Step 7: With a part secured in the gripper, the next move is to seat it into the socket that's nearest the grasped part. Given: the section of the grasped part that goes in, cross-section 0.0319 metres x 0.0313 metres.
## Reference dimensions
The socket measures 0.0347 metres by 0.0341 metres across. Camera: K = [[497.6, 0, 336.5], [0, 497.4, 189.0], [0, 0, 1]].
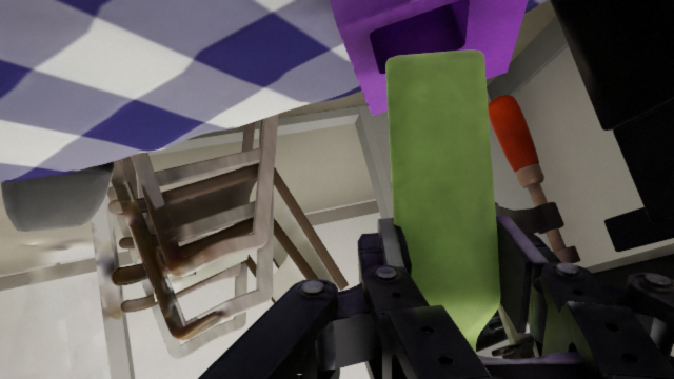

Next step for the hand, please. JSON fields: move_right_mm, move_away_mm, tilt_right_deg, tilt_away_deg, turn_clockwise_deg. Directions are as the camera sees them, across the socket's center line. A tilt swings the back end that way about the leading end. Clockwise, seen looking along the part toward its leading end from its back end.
{"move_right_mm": -0.7, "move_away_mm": 1.8, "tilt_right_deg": 14, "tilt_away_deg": -6, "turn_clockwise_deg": -4}
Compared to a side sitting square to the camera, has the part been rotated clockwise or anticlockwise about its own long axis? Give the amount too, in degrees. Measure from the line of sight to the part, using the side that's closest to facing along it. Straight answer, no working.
clockwise, 5°
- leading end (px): [431, 65]
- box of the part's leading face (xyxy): [386, 46, 483, 81]
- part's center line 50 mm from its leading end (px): [439, 207]
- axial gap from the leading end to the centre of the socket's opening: 11.7 mm
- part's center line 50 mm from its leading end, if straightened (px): [476, 199]
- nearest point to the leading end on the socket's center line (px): [429, 68]
